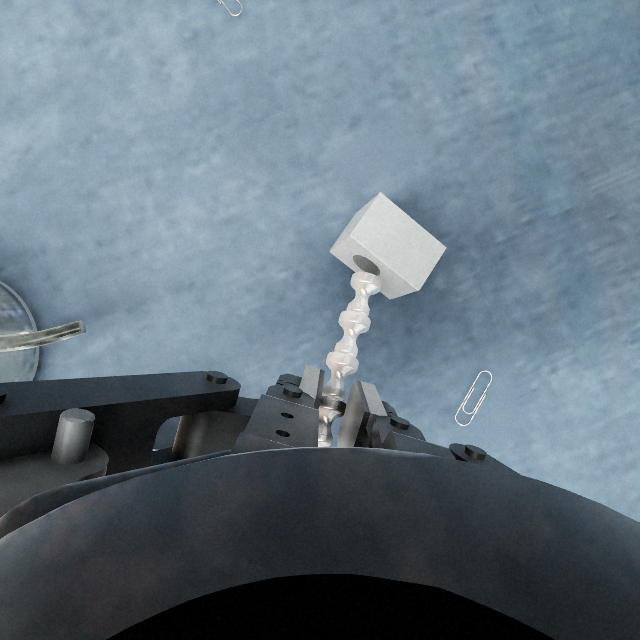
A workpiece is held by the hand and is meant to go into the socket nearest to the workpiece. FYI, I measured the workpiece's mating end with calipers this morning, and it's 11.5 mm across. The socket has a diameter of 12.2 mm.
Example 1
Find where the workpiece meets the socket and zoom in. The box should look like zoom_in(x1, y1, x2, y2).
zoom_in(280, 200, 450, 370)
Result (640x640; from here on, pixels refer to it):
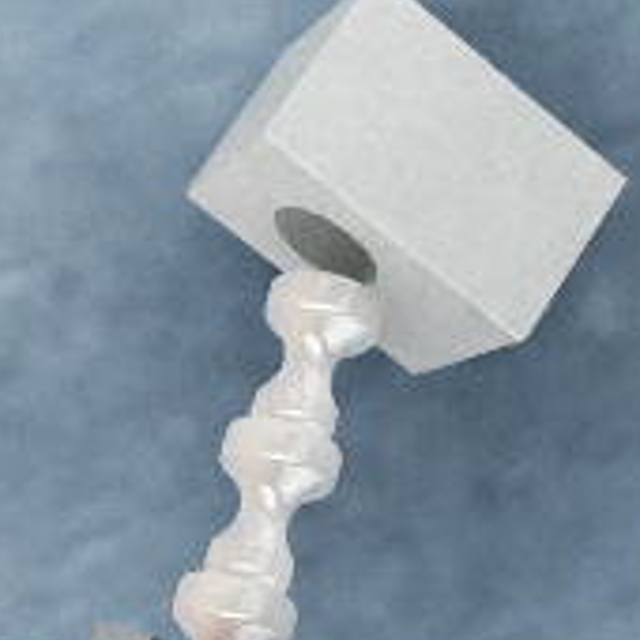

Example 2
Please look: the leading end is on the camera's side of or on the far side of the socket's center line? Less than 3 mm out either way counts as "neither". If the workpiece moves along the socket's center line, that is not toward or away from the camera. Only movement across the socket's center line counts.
neither

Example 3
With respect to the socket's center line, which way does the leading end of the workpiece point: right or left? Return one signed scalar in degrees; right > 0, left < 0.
-16

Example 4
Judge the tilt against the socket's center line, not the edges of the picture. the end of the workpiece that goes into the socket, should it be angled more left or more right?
right

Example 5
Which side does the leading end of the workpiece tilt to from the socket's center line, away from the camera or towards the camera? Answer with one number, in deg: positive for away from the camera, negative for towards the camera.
3

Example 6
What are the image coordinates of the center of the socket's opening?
[325, 246]

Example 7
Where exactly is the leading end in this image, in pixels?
[329, 292]

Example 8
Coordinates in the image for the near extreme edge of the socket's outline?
[338, 225]

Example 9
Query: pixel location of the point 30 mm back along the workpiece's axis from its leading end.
[248, 570]

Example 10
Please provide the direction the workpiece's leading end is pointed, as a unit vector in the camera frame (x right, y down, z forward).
[0.29, -0.91, 0.29]

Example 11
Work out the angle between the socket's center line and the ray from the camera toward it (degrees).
67°

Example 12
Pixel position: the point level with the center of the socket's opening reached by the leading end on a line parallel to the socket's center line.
[347, 266]
